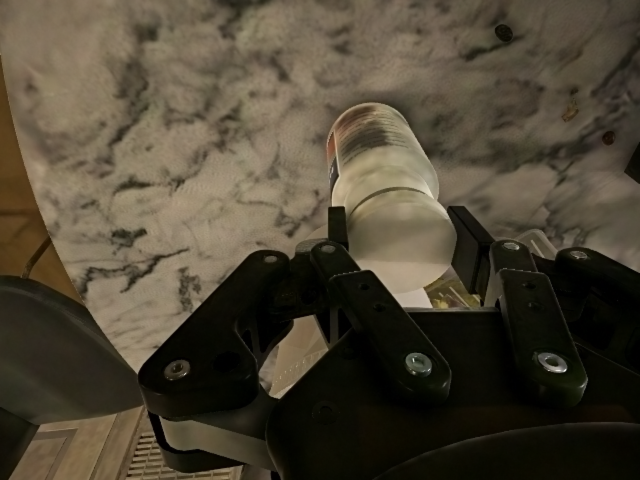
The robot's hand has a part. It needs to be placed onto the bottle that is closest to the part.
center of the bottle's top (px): (393, 228)
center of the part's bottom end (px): (395, 238)
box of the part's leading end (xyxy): [341, 189, 450, 279]
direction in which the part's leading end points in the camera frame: [-0.01, -0.58, 0.82]
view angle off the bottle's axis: 37°
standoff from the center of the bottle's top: 3.3 mm
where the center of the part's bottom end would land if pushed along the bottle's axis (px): (394, 233)
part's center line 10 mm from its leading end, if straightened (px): (399, 252)
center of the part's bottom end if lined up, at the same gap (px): (394, 232)
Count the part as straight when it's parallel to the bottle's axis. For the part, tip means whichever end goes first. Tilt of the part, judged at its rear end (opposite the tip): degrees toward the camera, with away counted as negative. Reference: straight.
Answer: 2°
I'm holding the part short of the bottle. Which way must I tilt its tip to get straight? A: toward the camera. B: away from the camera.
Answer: A
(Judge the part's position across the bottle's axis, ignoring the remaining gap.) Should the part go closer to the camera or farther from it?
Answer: Closer
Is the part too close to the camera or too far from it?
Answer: Too far
